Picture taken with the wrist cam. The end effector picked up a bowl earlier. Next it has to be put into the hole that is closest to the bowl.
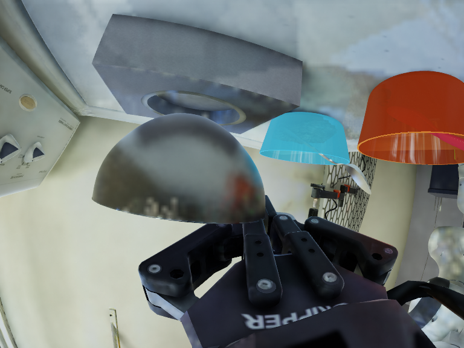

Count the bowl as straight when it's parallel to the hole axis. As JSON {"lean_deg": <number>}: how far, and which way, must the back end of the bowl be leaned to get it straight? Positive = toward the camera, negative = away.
{"lean_deg": -3}
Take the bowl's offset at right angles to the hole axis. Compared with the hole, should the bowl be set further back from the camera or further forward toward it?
Further back
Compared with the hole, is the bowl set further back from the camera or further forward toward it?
Further forward
